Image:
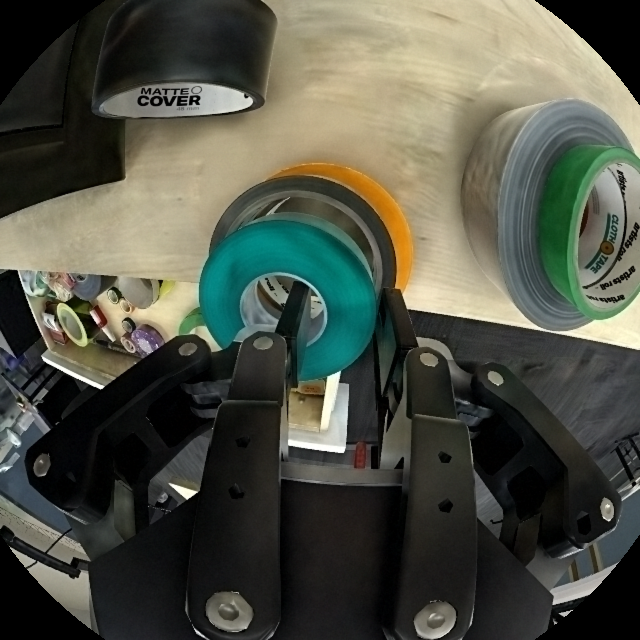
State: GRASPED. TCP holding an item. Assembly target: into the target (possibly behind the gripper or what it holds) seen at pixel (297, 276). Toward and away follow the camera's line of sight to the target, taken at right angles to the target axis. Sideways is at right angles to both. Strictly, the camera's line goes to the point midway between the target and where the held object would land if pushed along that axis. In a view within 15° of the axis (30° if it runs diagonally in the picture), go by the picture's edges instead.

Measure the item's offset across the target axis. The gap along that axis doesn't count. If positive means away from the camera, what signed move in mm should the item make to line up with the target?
-3.7 mm

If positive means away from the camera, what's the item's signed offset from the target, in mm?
+3.7 mm
